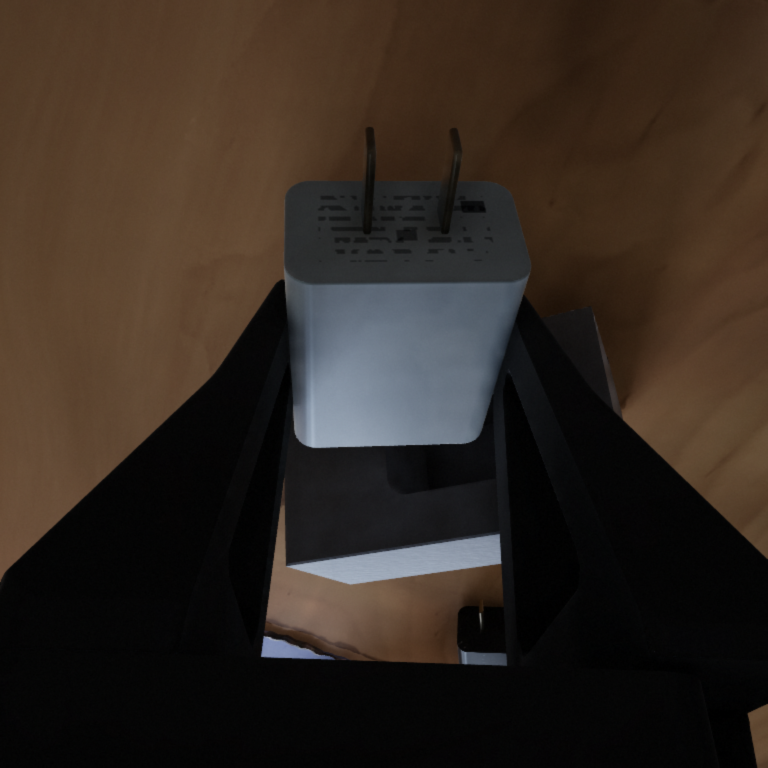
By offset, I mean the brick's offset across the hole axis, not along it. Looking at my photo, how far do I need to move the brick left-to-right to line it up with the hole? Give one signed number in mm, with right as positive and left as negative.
+9 mm
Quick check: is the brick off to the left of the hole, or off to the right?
It's off to the left.
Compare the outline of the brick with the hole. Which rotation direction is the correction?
Clockwise
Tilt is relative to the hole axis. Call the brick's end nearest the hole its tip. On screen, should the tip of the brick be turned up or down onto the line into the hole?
up
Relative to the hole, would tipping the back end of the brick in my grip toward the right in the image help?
No
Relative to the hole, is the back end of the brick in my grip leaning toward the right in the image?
Yes
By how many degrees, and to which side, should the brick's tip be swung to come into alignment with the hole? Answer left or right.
24.9 degrees, right
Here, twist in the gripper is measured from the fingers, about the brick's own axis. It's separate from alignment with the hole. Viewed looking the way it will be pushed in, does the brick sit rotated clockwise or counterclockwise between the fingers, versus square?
counterclockwise
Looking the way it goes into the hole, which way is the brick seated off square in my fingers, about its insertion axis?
Counterclockwise
